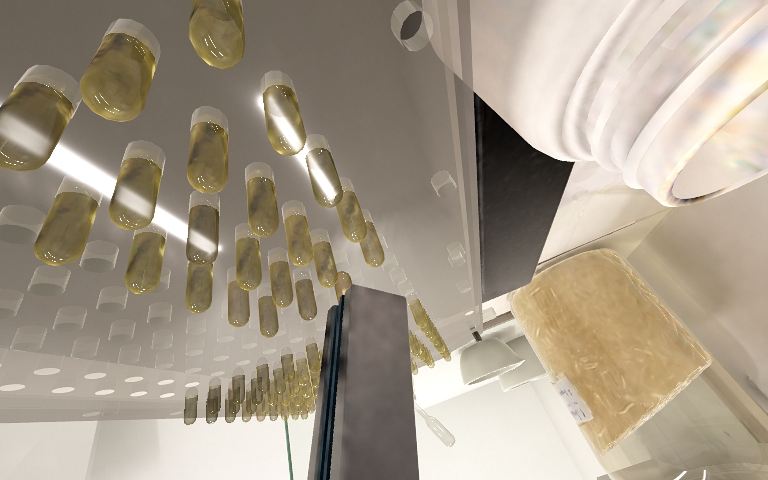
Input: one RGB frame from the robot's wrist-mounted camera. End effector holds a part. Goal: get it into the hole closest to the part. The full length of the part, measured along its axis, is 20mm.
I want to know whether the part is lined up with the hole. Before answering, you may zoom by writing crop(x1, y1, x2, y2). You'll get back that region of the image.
crop(290, 220, 390, 320)
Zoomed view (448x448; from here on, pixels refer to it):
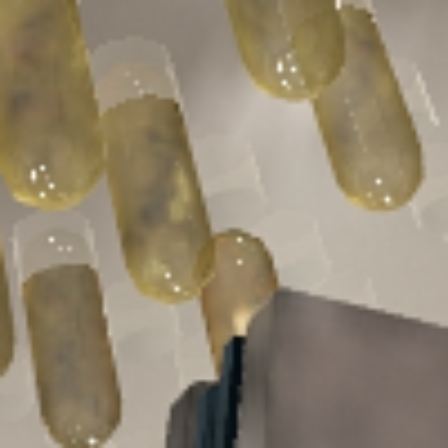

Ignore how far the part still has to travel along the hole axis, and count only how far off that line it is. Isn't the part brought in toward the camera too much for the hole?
Yes

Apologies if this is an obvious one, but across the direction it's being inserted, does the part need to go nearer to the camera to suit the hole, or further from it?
further

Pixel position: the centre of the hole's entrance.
(228,210)

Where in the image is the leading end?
(225,234)

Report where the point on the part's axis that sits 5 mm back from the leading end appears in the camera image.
(239,292)

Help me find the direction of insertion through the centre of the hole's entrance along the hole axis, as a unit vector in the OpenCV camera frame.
[-0.30, -0.78, 0.55]

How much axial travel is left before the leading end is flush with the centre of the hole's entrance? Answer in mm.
4 mm

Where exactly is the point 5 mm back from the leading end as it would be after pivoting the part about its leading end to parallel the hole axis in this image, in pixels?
(240,290)

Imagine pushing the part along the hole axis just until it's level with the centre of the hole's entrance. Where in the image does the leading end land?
(213,187)
